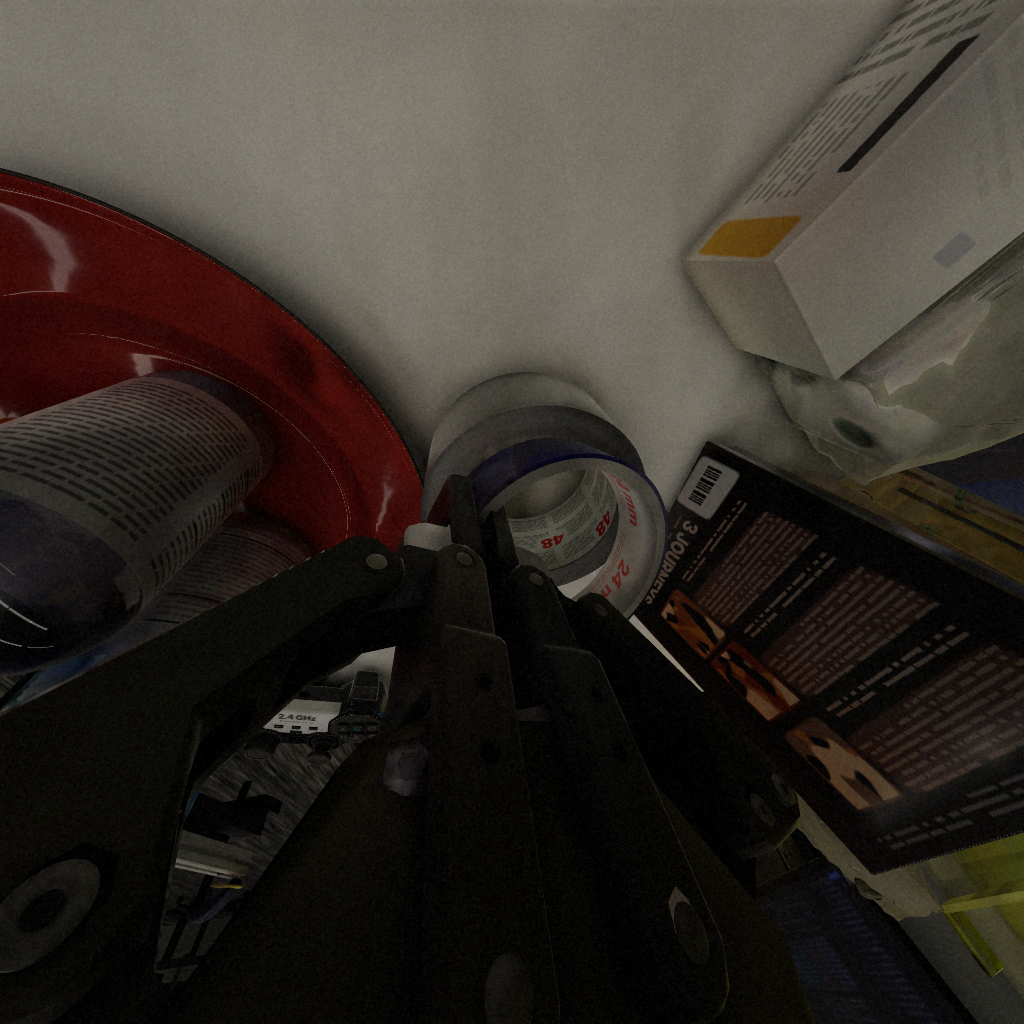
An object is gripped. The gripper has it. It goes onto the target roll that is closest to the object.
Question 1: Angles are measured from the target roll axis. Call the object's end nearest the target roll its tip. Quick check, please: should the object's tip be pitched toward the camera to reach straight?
Yes
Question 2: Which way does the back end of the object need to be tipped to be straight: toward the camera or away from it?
The back end needs to be tipped away from the camera.
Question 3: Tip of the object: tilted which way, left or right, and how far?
15.6° to the left
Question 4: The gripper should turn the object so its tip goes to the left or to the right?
So the tip goes to the right.
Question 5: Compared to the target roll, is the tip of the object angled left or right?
Left.
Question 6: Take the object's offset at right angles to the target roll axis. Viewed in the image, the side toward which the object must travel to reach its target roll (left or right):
Right
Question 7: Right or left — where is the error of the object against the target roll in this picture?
Left
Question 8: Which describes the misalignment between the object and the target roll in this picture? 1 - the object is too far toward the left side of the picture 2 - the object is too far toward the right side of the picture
1
